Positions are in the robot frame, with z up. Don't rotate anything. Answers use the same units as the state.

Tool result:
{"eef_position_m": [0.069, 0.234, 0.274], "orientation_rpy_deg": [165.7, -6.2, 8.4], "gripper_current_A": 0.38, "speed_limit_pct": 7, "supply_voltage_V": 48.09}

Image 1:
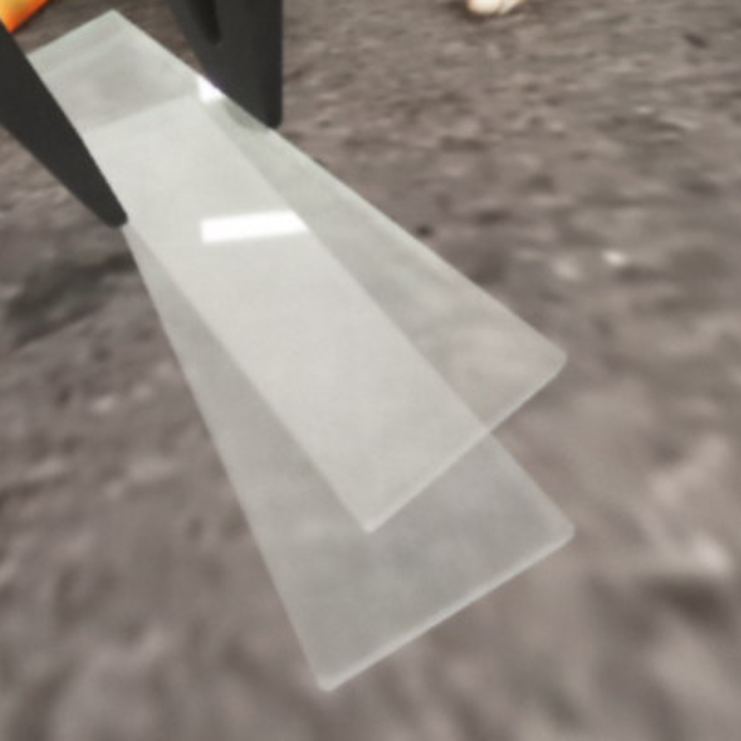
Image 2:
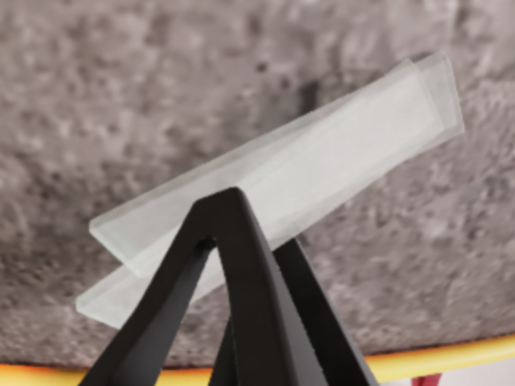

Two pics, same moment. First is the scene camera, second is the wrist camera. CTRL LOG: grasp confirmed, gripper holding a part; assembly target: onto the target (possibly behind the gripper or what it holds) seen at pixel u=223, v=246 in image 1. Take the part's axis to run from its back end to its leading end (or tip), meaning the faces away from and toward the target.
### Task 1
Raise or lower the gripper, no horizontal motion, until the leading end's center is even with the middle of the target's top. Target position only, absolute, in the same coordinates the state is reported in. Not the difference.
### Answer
[0.069, 0.234, 0.266]
